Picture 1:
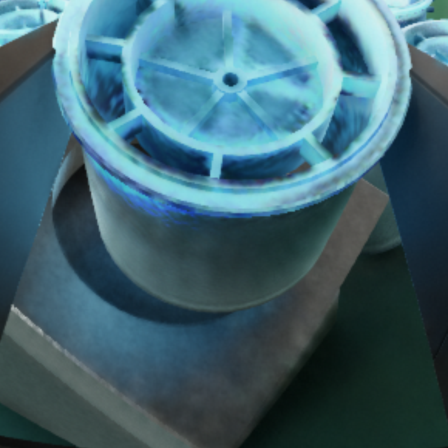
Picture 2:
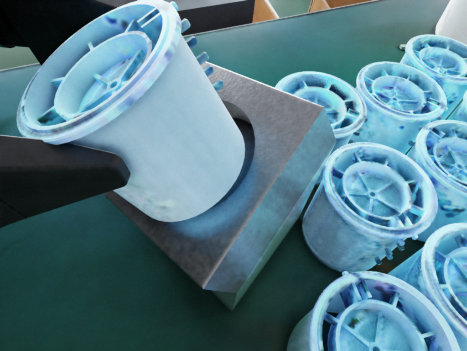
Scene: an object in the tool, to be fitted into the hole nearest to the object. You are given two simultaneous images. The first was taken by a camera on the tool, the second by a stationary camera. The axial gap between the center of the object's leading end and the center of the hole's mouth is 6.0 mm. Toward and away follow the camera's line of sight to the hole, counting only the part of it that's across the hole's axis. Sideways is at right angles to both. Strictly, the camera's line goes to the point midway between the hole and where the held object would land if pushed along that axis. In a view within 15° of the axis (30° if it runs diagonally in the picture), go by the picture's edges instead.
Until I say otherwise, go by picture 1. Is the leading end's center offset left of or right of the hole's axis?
right
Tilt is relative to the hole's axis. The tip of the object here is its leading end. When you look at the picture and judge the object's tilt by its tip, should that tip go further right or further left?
The tip should go further left.
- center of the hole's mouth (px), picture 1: (173, 209)
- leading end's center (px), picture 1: (214, 202)
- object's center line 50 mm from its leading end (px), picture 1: (232, 60)
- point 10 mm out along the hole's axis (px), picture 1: (182, 190)
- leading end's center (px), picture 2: (187, 164)
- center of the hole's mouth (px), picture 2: (197, 153)
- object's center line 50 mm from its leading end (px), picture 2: (102, 72)
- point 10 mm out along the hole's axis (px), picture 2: (184, 143)
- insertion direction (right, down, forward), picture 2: [0.42, 0.35, 0.84]
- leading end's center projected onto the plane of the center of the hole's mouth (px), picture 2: (195, 170)
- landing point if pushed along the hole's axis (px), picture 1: (208, 213)
